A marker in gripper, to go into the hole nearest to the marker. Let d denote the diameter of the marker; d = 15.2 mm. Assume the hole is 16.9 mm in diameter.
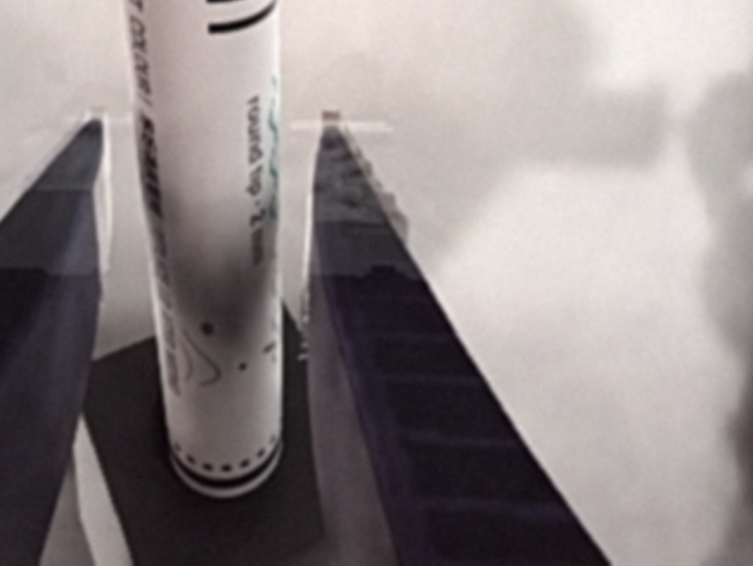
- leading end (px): x=226, y=457
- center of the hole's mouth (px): x=208, y=424
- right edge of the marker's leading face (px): x=271, y=456
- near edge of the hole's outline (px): x=205, y=485
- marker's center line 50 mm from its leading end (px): x=212, y=216
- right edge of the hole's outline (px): x=267, y=425
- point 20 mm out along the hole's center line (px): x=211, y=337
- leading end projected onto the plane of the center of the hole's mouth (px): x=226, y=462

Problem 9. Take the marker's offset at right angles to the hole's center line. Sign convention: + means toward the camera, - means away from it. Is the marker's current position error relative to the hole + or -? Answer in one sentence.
The error is +.

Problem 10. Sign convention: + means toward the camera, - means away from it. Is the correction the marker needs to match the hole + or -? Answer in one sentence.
The correction is -.

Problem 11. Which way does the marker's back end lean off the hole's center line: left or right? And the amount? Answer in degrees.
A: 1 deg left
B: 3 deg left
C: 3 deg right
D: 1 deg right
B

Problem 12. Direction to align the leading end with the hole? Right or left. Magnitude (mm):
left, 2.8 mm

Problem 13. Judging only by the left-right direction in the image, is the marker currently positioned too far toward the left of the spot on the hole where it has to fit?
No

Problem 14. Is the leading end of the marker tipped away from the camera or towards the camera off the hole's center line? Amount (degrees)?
away, 1 deg

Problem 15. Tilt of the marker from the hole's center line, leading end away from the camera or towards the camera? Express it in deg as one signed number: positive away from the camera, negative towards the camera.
+1
